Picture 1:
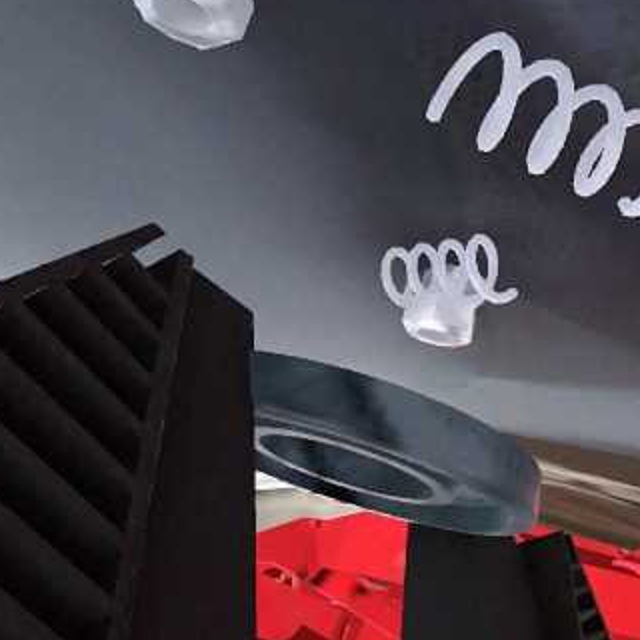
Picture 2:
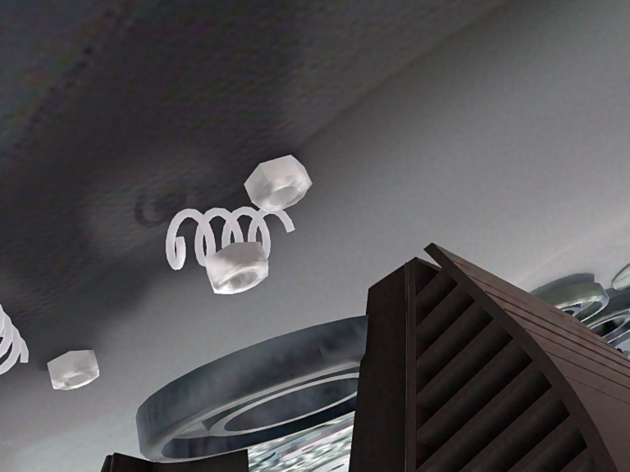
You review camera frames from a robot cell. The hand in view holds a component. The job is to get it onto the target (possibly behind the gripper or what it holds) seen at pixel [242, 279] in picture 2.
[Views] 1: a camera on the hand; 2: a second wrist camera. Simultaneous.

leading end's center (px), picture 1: [358, 430]
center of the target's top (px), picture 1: [437, 336]
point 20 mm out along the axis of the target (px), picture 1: [403, 486]
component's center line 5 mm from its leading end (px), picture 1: [346, 468]
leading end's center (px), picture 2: [286, 374]
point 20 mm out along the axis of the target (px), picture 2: [289, 396]
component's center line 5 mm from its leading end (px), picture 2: [296, 405]
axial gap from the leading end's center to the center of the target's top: 14.7 mm
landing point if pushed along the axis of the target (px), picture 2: [253, 294]
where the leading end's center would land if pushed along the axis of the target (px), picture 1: [385, 323]

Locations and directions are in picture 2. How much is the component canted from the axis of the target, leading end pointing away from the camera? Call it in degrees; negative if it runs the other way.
-4

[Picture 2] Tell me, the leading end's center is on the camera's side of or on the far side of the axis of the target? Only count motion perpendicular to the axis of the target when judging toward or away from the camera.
far side

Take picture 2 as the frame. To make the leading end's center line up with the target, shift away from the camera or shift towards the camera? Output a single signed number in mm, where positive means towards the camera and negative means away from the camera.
7.2

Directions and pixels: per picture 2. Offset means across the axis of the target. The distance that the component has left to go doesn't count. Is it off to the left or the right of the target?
right

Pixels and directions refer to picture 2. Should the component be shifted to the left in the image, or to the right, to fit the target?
It should be shifted to the left.

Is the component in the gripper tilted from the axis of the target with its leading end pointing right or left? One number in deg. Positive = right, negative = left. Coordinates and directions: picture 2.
5

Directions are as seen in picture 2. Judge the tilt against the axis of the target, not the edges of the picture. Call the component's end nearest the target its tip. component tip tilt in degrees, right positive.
5
